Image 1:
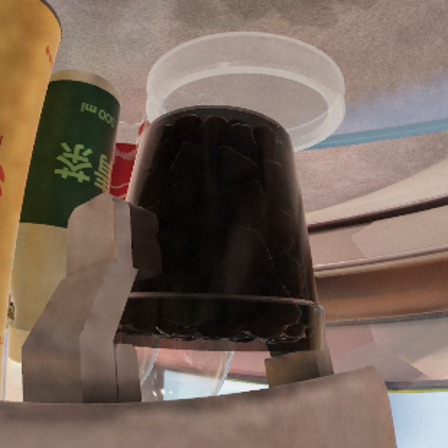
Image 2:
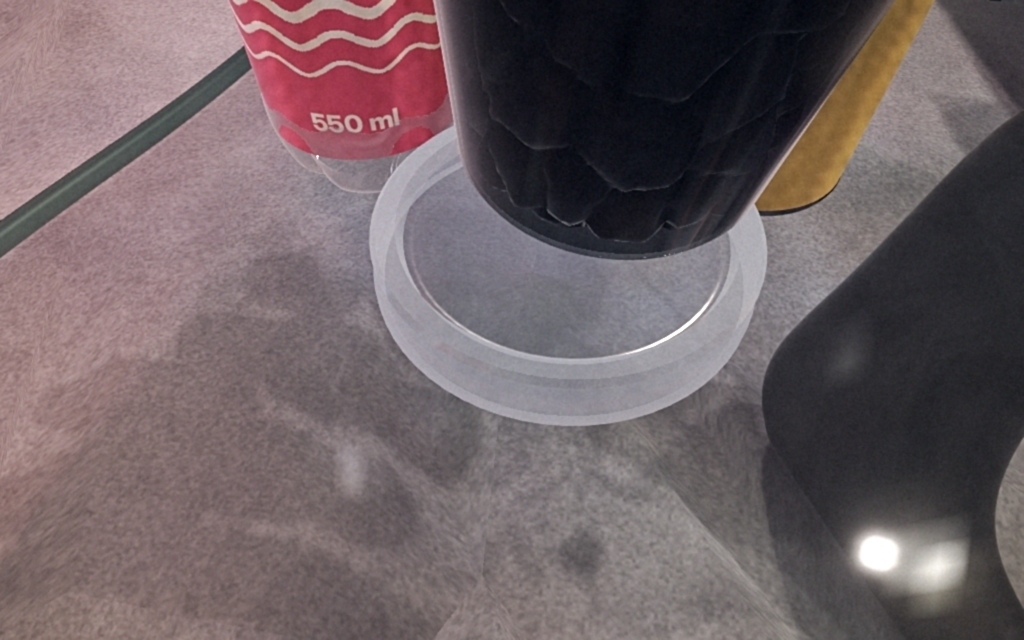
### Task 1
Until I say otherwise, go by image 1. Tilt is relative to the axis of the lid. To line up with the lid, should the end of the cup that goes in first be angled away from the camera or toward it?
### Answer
toward

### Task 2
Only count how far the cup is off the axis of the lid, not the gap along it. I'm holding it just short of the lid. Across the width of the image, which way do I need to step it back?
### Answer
To the right.
